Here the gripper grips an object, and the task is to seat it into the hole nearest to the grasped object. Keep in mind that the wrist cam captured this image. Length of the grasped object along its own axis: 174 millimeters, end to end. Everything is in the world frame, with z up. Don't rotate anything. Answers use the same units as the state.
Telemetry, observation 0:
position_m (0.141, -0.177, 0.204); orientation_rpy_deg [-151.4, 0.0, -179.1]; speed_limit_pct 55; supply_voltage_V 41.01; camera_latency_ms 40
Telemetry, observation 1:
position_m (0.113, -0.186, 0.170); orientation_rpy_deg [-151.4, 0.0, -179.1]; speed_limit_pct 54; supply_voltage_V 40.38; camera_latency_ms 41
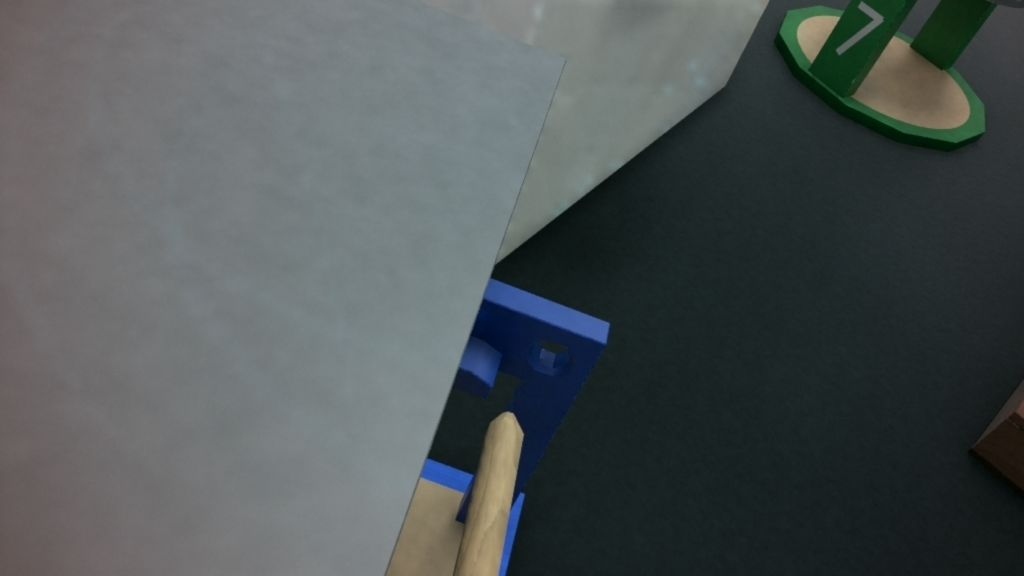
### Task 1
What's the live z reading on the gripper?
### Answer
0.170
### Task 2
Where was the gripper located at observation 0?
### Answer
(0.141, -0.177, 0.204)
